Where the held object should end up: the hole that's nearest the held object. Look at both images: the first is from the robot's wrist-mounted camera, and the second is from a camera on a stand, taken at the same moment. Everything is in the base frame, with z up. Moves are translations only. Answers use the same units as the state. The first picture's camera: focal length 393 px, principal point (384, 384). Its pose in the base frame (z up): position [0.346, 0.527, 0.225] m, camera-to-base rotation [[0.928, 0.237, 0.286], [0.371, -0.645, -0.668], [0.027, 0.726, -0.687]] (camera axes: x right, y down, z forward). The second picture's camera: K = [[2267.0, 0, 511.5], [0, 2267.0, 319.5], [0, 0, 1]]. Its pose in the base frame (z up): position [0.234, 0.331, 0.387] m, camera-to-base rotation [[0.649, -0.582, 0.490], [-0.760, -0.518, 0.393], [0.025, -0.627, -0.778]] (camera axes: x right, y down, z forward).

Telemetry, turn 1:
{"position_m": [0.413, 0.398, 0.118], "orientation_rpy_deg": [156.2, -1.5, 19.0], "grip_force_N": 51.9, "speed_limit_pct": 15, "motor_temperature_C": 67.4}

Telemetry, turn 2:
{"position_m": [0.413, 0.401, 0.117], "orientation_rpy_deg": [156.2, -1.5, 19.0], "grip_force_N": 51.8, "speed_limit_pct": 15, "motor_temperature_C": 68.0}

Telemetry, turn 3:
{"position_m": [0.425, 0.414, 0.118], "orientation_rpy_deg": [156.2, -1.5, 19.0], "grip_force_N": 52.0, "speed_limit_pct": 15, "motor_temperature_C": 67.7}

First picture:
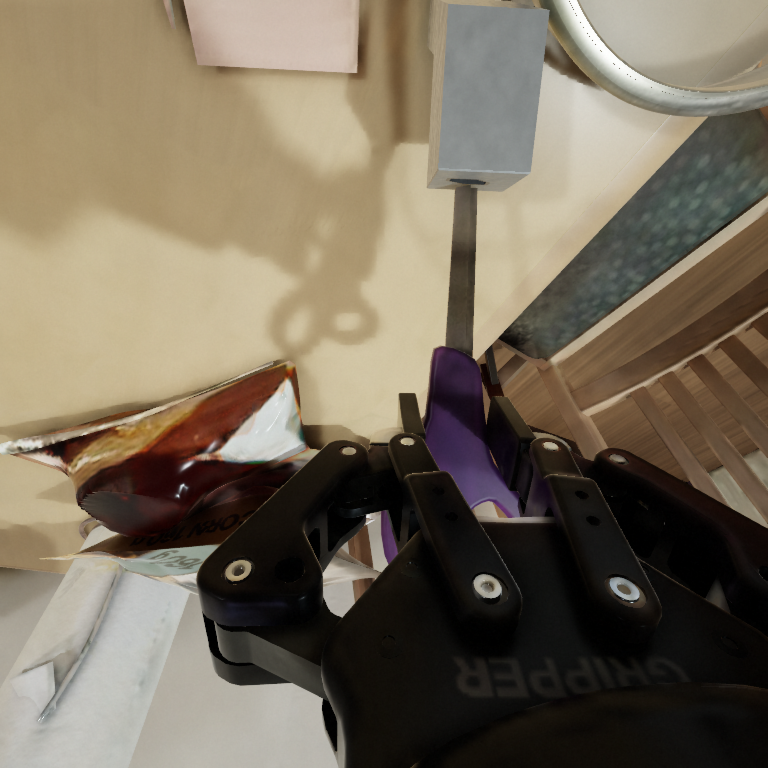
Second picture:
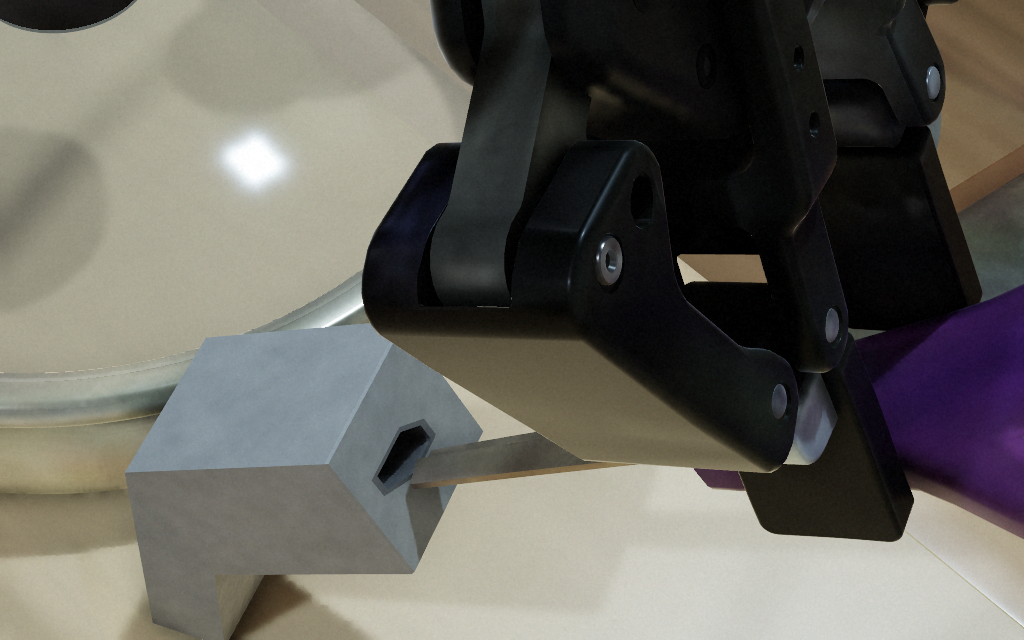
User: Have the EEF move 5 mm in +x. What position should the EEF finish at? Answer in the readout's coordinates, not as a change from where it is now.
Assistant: [0.430, 0.414, 0.118]

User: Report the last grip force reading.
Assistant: 52.0 N

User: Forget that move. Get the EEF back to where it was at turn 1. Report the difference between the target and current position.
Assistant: [-0.012, -0.016, 0.000]
